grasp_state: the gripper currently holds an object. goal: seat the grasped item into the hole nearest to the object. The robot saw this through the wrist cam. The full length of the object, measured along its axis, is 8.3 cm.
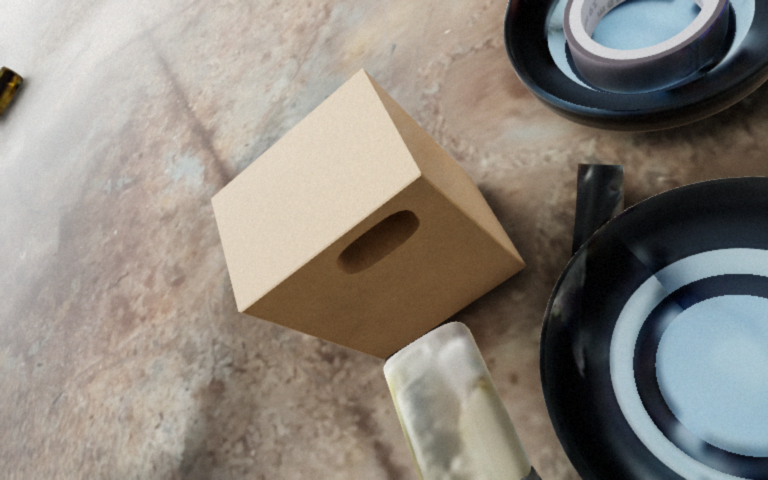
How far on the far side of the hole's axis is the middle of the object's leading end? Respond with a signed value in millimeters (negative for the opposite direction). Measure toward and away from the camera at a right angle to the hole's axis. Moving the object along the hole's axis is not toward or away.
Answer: 0.4
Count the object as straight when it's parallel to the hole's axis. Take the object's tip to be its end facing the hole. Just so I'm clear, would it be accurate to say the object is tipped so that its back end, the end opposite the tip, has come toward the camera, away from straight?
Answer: Yes
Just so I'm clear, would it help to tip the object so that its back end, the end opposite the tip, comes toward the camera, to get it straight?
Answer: No
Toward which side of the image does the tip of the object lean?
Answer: Right
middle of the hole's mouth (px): (377, 243)
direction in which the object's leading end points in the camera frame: [-0.29, -0.71, 0.65]
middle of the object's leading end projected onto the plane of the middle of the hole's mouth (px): (377, 244)
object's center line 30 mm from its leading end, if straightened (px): (476, 463)
